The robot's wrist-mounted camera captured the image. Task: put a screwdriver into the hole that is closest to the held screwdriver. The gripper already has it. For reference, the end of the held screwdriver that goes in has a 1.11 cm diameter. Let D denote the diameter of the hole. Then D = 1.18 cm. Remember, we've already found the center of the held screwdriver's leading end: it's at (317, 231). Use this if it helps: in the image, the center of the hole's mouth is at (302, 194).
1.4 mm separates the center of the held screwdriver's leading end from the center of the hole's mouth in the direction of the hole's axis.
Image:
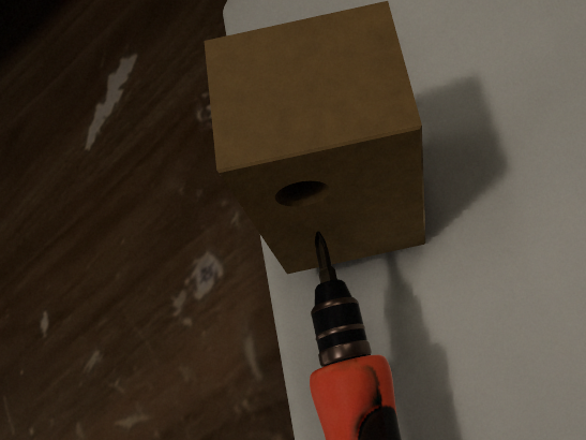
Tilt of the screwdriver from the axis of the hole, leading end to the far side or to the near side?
Near side
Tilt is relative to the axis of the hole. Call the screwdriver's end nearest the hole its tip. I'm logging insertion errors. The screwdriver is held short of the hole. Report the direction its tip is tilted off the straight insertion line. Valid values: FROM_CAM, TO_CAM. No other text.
TO_CAM
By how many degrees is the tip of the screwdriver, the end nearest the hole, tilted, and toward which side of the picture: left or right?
3° to the left
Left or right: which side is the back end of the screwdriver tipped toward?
Right
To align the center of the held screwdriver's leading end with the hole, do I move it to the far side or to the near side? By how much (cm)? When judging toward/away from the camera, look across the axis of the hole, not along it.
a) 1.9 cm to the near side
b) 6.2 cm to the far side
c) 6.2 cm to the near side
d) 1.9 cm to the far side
a
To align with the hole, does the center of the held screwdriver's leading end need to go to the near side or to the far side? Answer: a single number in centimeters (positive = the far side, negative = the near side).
-1.9
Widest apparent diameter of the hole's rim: 56 px
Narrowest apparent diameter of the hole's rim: 24 px
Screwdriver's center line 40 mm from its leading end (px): (356, 406)
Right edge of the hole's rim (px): (330, 189)
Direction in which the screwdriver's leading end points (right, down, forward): [-0.23, -0.89, 0.38]
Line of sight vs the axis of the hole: 64°
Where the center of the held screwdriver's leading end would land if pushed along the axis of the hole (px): (316, 226)
